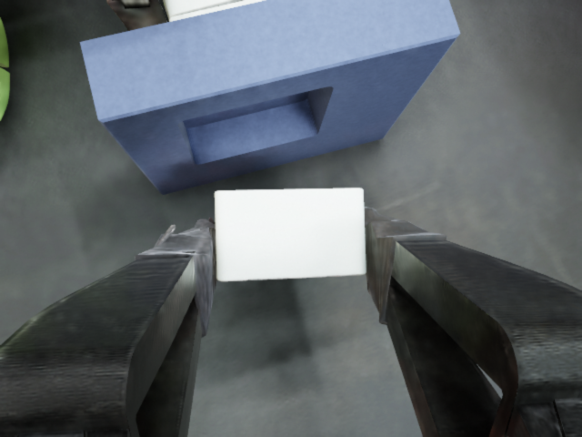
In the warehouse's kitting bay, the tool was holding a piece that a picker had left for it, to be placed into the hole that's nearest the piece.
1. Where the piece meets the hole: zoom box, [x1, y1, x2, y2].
[120, 30, 460, 370]
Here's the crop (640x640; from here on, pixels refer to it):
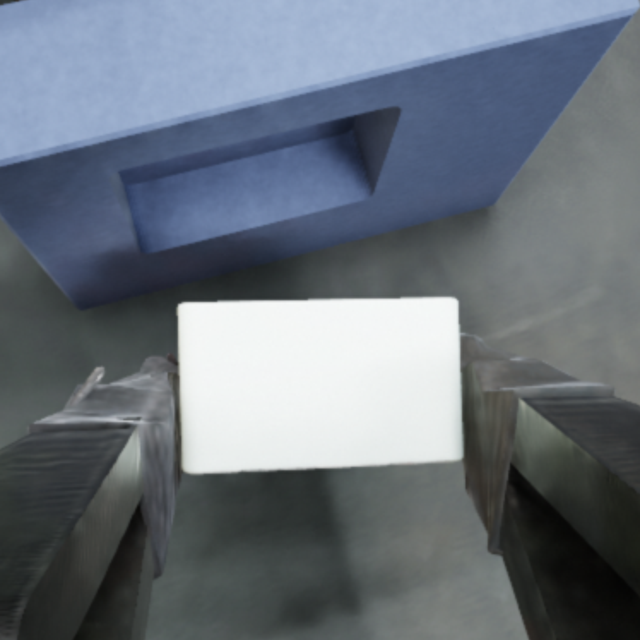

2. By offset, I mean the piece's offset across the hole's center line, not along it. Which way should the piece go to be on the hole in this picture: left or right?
left

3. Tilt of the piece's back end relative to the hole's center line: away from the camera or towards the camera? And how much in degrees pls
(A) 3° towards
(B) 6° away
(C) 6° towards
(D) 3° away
B

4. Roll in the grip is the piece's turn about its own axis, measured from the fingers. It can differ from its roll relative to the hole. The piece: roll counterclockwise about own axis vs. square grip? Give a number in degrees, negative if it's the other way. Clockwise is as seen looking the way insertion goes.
-4

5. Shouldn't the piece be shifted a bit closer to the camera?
No

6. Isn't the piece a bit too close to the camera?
Yes

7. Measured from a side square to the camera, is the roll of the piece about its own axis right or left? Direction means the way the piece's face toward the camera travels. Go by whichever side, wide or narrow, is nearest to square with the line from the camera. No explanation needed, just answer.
right

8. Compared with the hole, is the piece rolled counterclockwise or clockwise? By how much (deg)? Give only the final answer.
clockwise, 3°
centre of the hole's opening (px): (258, 187)
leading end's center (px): (306, 310)
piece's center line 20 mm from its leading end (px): (310, 448)
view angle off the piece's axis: 85°
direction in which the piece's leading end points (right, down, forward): [-0.03, -1.00, 0.04]
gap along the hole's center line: 23 mm
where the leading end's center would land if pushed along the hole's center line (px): (265, 163)
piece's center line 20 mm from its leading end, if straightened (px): (343, 443)
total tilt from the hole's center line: 15°
